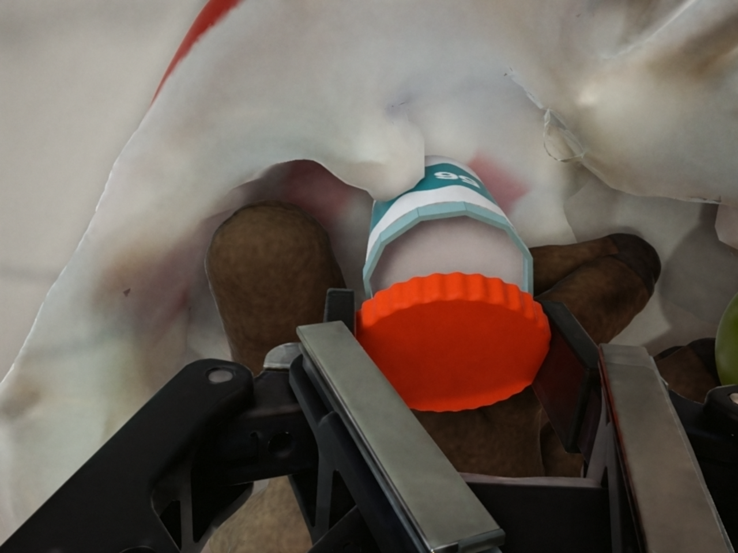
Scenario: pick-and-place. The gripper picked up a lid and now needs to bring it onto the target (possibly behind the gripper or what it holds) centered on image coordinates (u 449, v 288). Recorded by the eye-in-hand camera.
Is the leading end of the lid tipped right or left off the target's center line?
right
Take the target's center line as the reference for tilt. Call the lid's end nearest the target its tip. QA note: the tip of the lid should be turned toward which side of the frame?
Left
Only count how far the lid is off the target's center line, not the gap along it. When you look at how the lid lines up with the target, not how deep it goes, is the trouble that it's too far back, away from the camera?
Yes
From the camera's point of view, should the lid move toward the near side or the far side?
Toward the near side.
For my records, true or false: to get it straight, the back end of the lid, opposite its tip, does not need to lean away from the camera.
True
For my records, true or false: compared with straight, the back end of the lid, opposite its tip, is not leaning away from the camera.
False
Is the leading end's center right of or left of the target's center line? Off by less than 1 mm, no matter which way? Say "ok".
left
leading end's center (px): (445, 336)
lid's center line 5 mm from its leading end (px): (447, 352)
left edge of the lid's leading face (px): (349, 349)
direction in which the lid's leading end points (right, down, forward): [0.00, -0.75, 0.66]
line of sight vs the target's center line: 32 degrees
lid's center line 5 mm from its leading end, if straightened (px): (448, 348)
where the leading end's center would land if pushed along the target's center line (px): (441, 316)
